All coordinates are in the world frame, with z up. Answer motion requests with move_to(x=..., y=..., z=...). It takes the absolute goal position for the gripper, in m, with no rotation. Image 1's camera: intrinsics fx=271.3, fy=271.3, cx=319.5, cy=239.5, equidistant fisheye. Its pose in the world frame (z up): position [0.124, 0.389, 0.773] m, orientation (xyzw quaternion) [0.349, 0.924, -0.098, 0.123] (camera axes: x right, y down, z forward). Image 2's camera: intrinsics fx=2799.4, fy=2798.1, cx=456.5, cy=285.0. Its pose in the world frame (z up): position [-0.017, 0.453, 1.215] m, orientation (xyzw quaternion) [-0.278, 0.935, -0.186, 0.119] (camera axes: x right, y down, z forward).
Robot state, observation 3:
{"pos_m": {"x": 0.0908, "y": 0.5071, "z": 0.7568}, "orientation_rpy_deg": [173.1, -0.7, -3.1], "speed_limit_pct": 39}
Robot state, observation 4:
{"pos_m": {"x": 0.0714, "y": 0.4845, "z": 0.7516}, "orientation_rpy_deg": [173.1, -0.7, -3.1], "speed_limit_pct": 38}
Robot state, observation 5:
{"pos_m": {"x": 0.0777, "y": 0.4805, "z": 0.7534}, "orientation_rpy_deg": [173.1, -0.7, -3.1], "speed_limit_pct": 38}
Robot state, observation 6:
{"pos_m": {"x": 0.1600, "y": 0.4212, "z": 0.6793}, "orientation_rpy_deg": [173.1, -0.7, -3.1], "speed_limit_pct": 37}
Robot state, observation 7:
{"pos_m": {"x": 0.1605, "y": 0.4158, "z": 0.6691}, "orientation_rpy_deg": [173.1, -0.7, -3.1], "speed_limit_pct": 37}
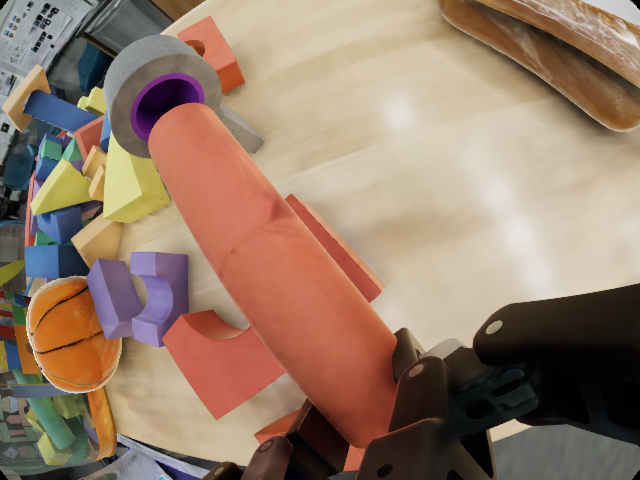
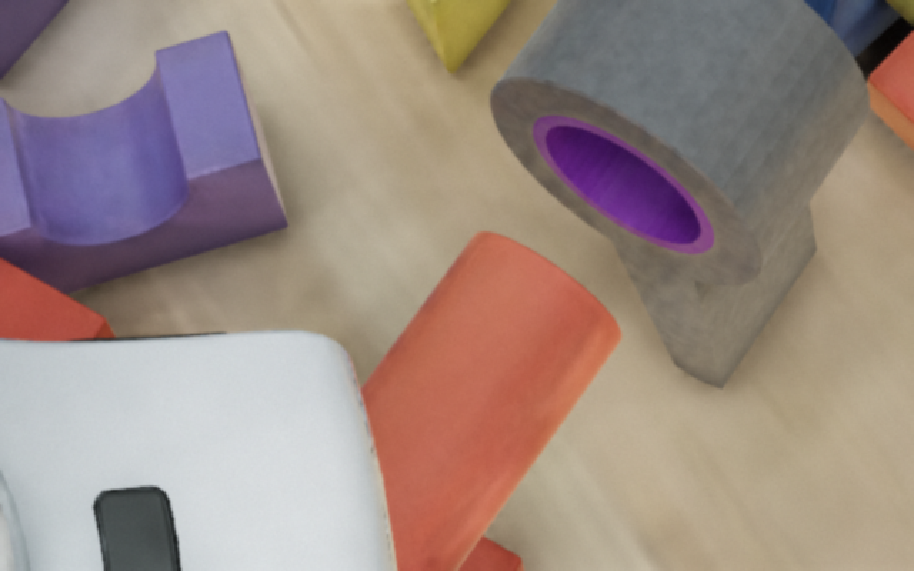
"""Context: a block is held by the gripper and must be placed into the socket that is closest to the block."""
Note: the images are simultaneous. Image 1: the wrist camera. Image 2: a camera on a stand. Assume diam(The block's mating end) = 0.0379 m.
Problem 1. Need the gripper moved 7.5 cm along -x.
move_to(x=0.0855, y=0.4158, z=0.6691)
